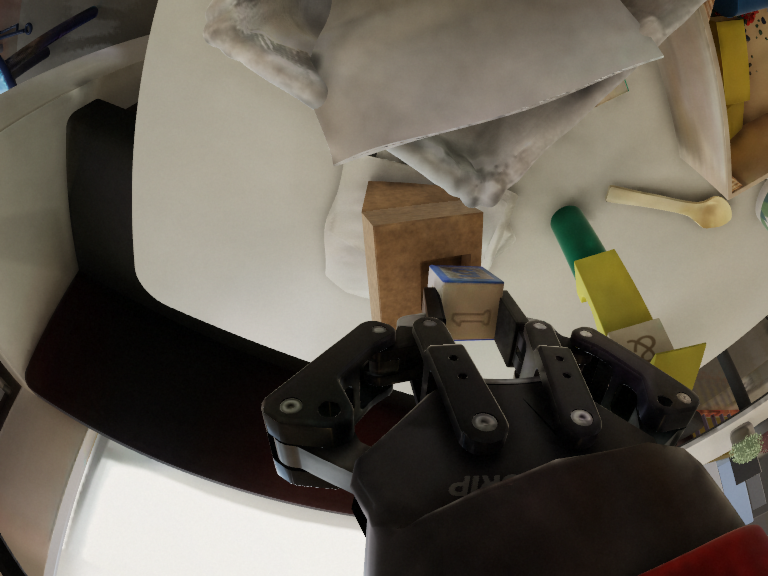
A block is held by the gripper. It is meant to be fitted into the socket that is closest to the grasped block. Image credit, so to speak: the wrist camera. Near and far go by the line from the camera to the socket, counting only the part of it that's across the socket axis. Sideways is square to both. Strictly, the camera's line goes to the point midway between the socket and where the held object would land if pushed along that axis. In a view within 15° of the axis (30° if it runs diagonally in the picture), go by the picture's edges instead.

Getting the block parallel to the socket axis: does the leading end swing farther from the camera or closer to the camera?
closer
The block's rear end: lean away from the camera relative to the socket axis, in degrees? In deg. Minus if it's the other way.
-14
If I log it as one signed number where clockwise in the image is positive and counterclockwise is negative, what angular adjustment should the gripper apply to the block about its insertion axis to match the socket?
-8°
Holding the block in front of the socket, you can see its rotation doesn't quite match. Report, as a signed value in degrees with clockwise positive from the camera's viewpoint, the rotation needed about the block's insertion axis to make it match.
-8 degrees
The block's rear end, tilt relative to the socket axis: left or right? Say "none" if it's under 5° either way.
none
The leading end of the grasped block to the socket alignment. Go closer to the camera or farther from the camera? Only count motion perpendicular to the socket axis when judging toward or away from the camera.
farther
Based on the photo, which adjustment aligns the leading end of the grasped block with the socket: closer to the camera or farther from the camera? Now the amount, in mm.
2 mm farther
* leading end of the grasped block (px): x=453, y=292
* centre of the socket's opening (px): x=446, y=282
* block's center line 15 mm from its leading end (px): x=461, y=301
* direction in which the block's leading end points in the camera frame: [-0.09, -0.30, 0.95]
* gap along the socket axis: 15 mm
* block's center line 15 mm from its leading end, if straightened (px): x=466, y=305
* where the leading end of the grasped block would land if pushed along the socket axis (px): x=442, y=280
